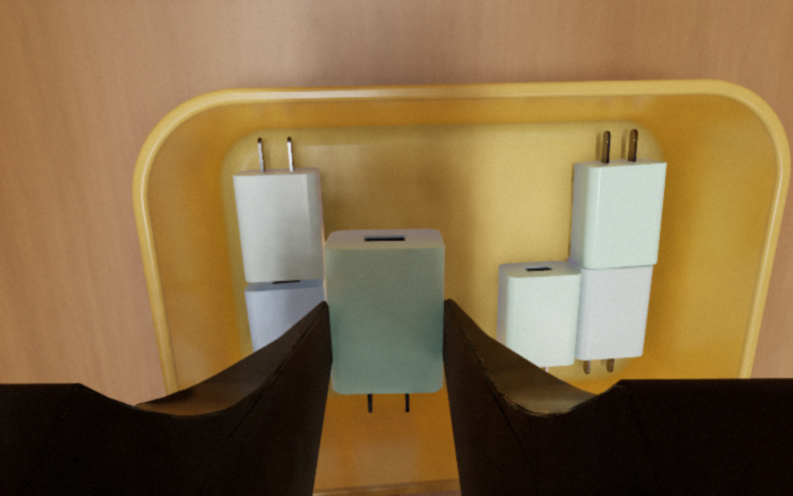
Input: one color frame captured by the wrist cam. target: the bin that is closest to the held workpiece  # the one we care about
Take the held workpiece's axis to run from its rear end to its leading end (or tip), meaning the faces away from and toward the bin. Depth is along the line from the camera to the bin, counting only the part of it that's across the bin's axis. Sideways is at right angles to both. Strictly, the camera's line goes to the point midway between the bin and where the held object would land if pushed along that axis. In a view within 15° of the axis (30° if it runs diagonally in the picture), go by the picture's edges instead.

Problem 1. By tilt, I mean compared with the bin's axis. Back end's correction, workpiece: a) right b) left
a
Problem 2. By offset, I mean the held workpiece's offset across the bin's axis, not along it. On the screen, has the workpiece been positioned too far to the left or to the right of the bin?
It has been positioned too far to the left.
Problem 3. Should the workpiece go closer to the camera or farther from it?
Farther
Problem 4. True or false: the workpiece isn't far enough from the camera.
True
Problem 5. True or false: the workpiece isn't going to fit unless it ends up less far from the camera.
False
